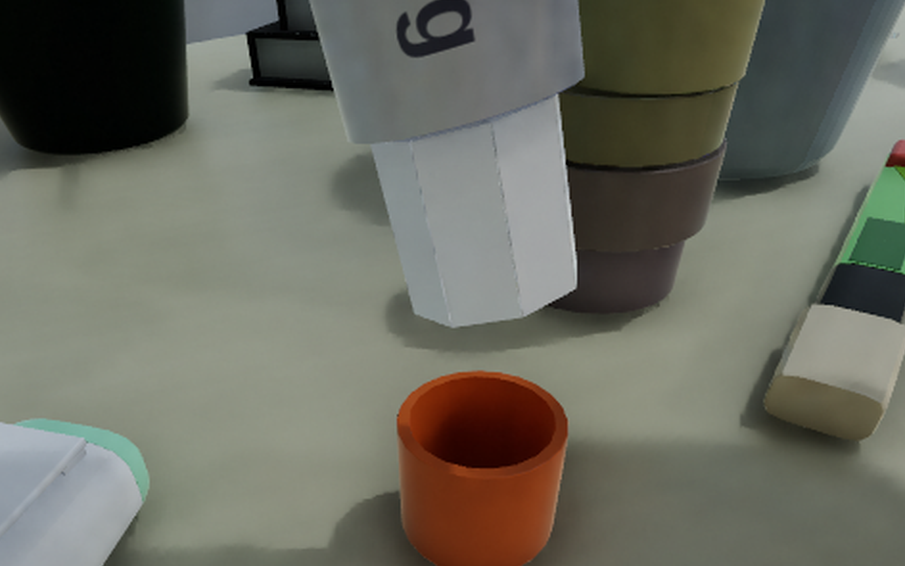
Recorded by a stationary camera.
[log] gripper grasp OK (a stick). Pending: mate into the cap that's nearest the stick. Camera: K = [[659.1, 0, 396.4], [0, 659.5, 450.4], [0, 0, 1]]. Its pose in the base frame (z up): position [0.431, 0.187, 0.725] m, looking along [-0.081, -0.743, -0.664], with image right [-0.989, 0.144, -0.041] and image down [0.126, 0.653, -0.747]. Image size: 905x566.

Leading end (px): [495, 288]
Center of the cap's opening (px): [481, 419]
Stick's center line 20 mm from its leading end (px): [454, 63]
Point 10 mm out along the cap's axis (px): [485, 351]
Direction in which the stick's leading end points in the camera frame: [0.25, 0.80, 0.54]
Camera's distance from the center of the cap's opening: 8.4 cm

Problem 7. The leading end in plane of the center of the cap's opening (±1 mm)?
No
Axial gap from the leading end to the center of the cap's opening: 20.5 mm
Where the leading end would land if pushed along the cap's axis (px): [485, 443]

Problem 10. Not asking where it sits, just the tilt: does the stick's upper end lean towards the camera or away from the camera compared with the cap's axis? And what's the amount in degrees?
Away, 6.0°

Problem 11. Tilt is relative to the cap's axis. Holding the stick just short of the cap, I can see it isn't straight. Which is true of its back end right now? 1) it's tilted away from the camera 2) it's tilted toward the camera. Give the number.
1

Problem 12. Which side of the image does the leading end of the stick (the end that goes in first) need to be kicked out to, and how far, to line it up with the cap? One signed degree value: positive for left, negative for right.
13.2°

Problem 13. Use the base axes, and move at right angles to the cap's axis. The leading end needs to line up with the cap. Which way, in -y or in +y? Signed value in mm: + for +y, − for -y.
-4.6

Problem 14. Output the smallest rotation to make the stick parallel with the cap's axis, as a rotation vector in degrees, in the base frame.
[-9, -11, 0]

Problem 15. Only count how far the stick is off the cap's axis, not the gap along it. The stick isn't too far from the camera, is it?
No, it isn't.

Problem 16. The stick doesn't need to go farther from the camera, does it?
Yes, it does.

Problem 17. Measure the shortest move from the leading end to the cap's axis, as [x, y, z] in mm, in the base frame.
[-0.7, -4.6, 0.0]
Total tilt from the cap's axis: 14.5°
